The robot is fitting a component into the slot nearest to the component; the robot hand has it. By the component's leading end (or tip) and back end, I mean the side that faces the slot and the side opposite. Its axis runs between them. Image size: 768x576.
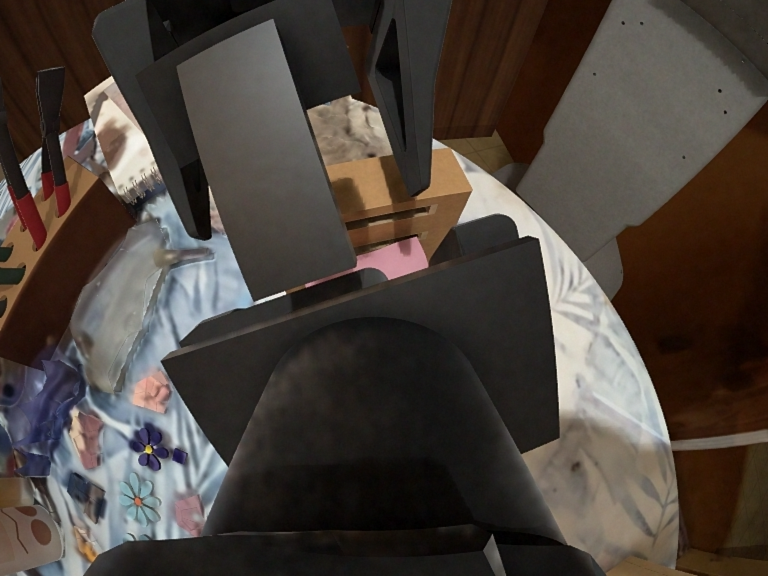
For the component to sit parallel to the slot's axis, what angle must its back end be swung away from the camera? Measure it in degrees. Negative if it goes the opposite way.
0
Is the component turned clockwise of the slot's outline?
No.
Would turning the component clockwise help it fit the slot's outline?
Yes.
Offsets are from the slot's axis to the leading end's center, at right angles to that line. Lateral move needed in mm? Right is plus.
2 mm
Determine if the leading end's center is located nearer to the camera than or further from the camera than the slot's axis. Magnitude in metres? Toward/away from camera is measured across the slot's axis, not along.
0.002 m nearer
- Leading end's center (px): [359, 255]
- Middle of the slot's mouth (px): [360, 249]
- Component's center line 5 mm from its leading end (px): [361, 263]
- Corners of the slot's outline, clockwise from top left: [295, 260], [422, 232], [419, 239], [298, 267]
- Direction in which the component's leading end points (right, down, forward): [-0.27, -0.90, 0.34]
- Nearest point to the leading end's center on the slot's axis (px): [362, 256]
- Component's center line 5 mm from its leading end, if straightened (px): [361, 263]
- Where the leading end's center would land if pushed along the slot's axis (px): [357, 248]
